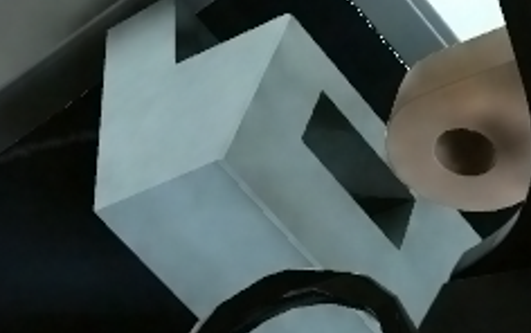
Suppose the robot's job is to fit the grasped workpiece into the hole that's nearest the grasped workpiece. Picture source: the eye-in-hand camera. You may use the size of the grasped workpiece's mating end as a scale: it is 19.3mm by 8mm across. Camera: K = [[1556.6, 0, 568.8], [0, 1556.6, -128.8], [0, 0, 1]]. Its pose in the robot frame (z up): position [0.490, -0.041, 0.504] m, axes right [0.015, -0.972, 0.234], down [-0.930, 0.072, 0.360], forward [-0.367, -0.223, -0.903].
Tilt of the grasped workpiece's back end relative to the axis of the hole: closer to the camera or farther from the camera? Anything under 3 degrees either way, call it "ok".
ok
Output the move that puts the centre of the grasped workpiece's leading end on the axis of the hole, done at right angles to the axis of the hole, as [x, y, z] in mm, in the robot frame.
[-0.2, -1.2, -1.8]
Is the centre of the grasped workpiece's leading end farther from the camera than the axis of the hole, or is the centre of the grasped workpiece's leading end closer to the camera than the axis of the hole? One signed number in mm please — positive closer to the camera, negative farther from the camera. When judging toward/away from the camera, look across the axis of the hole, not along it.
+2.1
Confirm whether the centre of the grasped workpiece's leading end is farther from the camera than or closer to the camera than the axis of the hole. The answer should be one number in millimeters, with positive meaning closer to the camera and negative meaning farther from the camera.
+2.1
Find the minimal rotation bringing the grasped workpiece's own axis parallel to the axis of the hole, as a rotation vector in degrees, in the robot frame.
[-1, -1, 0]
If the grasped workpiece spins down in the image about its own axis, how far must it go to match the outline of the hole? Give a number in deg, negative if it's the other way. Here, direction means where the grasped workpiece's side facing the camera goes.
0
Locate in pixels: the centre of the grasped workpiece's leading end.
(407, 156)
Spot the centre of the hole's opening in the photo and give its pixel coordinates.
(360, 170)
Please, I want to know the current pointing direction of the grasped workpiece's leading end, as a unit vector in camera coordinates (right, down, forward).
[-0.83, 0.40, 0.39]
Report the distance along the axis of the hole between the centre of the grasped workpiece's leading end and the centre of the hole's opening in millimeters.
8.5 mm
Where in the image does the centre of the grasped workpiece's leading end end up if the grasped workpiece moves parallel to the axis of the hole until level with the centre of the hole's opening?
(353, 178)
